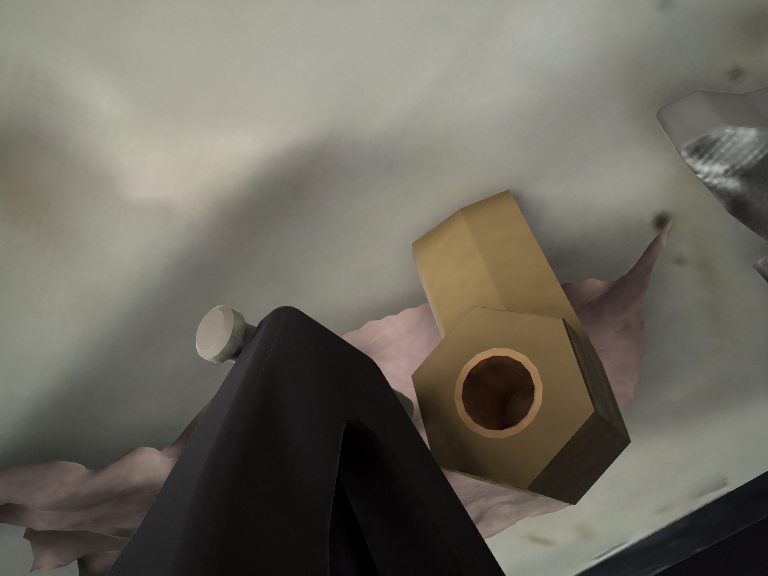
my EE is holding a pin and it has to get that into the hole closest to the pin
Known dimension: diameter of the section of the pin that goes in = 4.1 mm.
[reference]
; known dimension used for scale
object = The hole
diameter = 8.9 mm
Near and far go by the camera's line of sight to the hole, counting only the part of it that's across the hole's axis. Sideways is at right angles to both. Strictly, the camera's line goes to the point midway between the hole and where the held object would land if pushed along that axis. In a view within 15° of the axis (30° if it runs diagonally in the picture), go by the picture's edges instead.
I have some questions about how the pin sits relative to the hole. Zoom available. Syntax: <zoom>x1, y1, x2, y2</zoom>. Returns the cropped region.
<zoom>190, 166, 600, 576</zoom>
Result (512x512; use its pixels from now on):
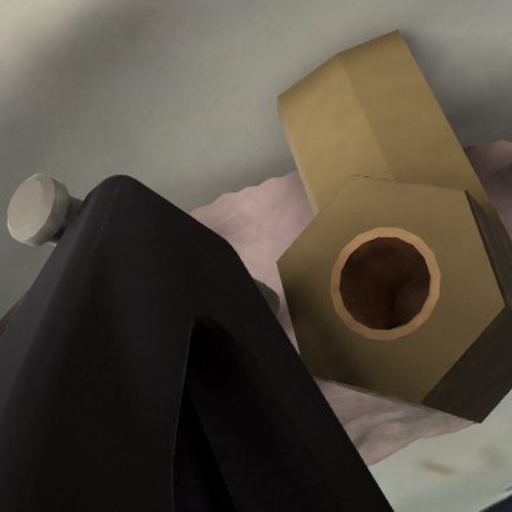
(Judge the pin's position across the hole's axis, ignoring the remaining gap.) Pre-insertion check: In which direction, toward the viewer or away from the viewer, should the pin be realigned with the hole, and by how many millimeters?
Toward the viewer, 9 mm
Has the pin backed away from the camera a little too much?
Yes
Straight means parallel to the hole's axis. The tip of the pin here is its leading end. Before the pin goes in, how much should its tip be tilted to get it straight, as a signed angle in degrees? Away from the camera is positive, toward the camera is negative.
+17.1°
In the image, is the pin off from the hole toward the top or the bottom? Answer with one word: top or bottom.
bottom
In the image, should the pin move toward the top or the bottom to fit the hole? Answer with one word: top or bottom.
top
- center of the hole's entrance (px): (384, 282)
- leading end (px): (265, 307)
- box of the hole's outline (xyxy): [339, 236, 430, 329]
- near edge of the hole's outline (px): (426, 303)
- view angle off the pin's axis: 42.9°
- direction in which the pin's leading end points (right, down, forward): [0.64, 0.37, 0.67]
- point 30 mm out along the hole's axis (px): (254, 200)
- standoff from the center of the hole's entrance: 3 mm
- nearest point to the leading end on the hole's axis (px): (374, 276)
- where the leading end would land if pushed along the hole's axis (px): (277, 312)
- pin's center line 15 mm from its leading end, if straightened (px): (193, 276)
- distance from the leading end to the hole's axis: 11 mm
